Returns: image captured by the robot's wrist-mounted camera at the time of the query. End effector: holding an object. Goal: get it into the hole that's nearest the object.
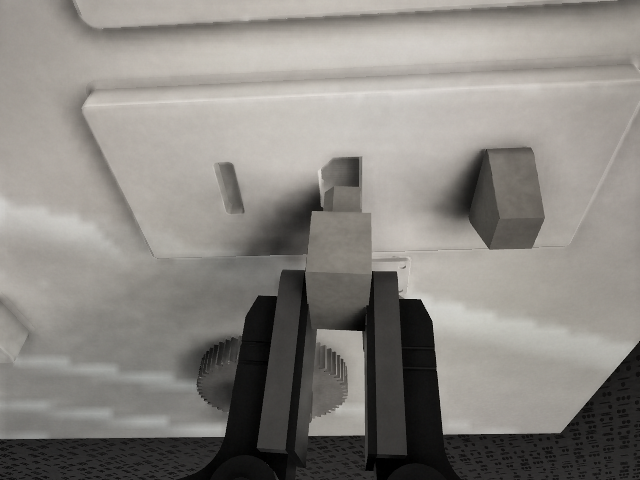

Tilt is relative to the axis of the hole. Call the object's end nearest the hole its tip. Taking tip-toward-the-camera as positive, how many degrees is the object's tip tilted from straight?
2 degrees
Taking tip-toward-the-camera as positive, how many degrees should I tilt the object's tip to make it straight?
-2 degrees
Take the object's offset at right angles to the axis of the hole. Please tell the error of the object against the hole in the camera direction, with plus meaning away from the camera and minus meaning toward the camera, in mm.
+2 mm
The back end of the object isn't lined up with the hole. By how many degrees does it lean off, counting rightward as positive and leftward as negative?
-3°
